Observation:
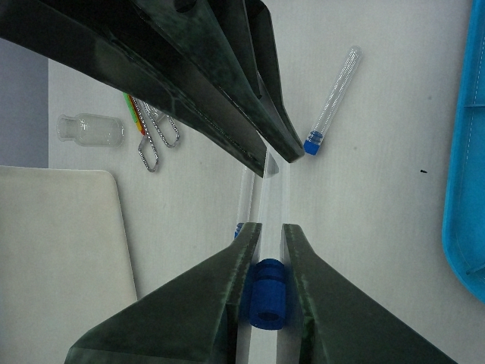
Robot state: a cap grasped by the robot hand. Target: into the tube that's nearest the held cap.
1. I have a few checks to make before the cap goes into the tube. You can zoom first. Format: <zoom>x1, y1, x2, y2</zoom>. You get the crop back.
<zoom>210, 220, 330, 340</zoom>
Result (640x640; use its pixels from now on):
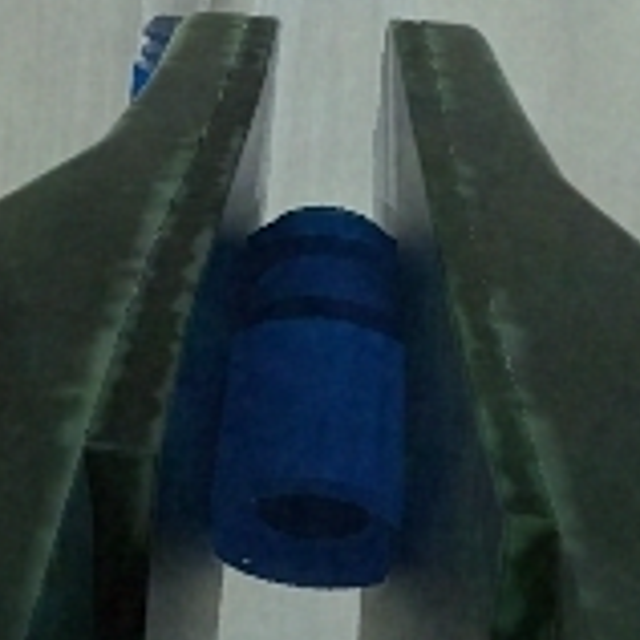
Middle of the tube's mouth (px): (324, 239)
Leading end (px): (326, 244)
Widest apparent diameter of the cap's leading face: 171 px
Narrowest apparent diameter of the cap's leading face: 99 px
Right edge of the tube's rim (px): (411, 247)
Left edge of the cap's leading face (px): (241, 237)
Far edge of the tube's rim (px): (320, 293)
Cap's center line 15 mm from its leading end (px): (314, 484)
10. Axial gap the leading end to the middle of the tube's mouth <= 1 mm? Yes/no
Yes
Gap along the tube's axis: 0.7 mm
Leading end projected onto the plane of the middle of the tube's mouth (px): (326, 234)
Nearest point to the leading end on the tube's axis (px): (323, 248)
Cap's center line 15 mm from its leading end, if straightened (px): (310, 471)
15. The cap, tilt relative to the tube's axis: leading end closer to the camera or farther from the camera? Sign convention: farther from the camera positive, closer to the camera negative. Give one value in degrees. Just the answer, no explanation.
-5
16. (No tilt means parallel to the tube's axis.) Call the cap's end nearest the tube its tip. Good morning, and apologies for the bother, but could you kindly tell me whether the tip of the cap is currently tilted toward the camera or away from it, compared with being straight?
Toward
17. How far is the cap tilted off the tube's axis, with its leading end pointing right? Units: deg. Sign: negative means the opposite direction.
-1
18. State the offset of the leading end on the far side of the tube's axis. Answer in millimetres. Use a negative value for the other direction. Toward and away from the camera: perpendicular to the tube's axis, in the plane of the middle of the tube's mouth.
-0.4
